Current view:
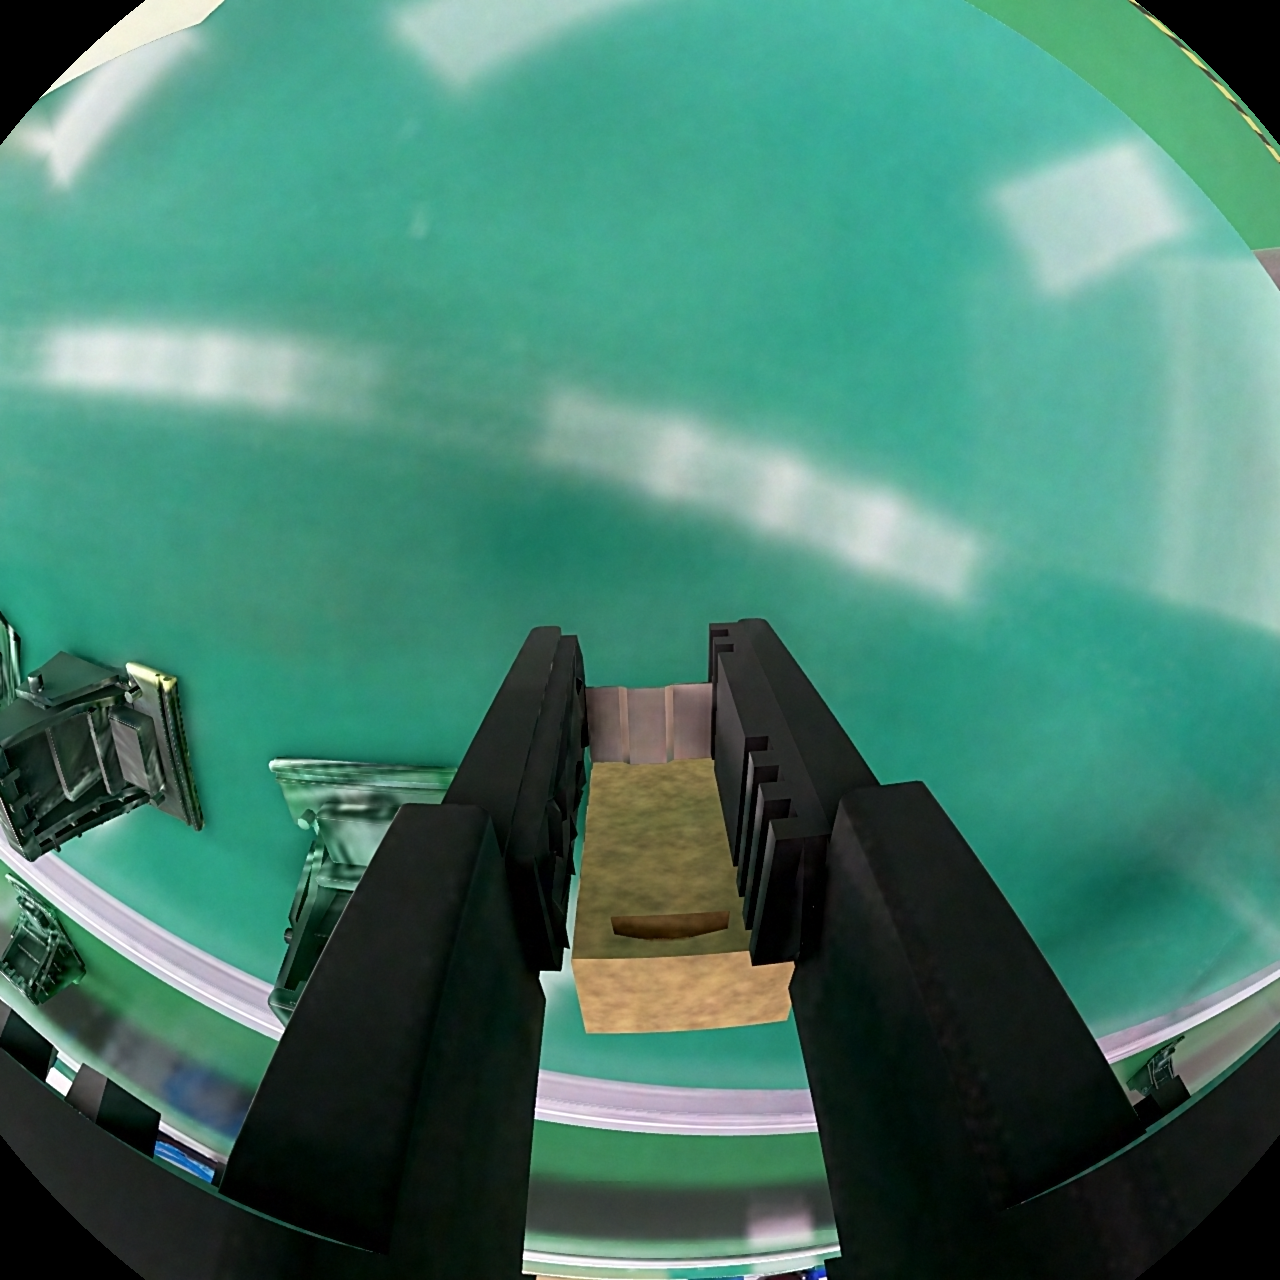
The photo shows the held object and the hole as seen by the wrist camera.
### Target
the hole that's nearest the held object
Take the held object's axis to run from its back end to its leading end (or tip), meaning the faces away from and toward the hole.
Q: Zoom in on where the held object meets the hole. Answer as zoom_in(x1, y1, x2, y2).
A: zoom_in(520, 640, 920, 1040)
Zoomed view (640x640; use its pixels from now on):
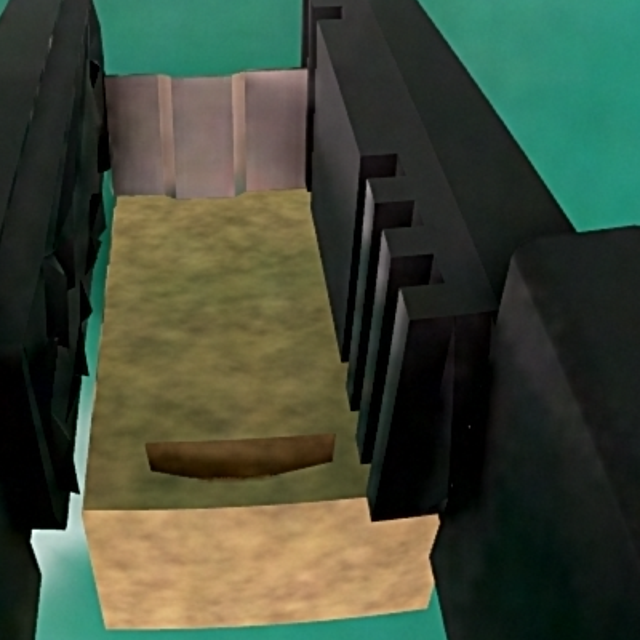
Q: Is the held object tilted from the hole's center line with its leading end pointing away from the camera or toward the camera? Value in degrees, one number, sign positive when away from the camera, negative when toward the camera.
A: -5
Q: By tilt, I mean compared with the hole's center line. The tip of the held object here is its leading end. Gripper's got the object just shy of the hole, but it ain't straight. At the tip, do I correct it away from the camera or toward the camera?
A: Away
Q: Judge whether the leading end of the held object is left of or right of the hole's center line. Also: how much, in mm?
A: Left, 1.9 mm
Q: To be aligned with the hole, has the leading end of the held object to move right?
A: Yes
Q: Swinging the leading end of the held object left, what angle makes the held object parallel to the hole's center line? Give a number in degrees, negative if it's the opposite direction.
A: 0
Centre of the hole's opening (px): [241, 458]
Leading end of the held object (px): [214, 189]
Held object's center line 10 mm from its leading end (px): [210, 72]
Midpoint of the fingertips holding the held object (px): [209, 66]
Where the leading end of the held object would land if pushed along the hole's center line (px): [222, 460]
